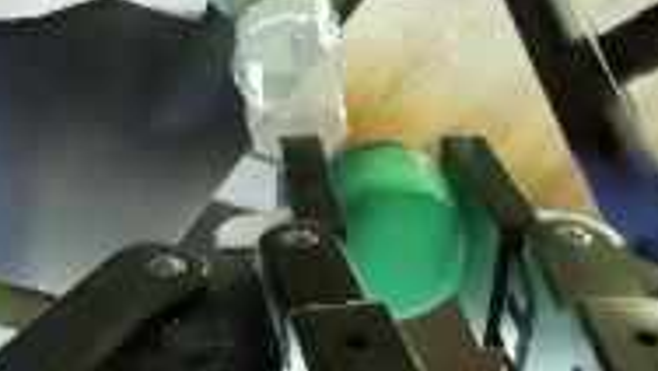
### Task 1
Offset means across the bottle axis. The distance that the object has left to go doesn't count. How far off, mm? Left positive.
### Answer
-13.0 mm

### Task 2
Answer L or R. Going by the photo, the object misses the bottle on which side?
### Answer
R

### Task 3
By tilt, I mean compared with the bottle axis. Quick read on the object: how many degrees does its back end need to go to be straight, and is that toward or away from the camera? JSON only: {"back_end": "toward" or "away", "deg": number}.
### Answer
{"back_end": "away", "deg": 22}
